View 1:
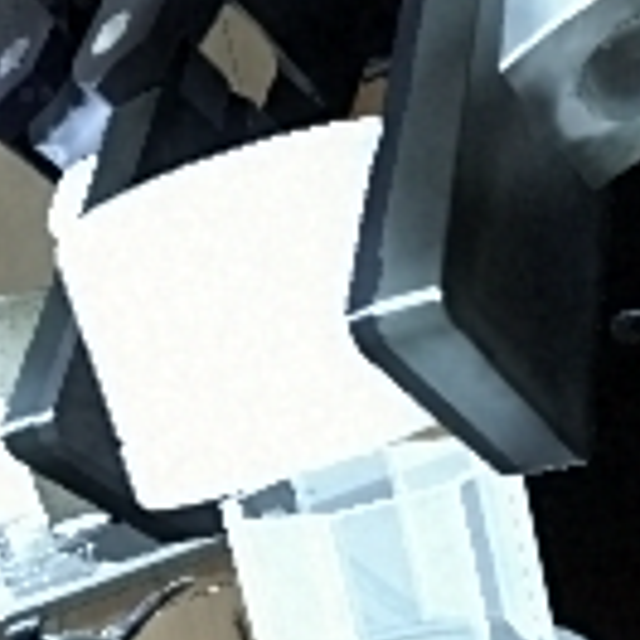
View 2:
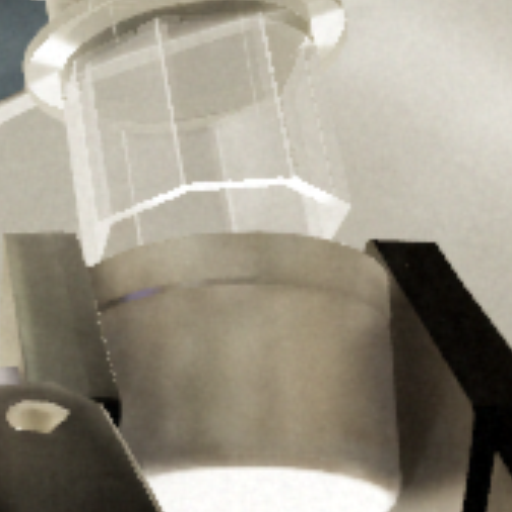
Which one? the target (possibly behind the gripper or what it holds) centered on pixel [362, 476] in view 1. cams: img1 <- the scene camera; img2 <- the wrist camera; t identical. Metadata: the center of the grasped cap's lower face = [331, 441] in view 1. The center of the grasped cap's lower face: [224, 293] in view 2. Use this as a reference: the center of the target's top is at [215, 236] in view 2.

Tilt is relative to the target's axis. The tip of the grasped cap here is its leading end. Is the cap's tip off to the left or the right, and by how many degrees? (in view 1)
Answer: The right, 5°
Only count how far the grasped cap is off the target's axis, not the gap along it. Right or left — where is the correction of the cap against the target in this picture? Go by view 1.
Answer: Right
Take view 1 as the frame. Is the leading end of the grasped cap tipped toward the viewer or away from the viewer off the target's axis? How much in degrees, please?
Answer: 3° toward
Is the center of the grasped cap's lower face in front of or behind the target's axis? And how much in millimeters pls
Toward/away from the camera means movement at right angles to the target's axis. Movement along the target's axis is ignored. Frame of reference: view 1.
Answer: 4 mm in front
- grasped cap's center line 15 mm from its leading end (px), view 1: [272, 262]
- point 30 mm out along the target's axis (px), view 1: [277, 118]
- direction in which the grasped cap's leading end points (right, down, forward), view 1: [0.30, 0.94, 0.15]
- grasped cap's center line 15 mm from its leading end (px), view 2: [234, 440]
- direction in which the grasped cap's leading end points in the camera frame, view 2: [0.00, -0.89, 0.45]
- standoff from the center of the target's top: 4 mm
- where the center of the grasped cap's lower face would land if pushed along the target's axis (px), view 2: [218, 253]
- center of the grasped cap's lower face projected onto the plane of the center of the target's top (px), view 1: [343, 491]
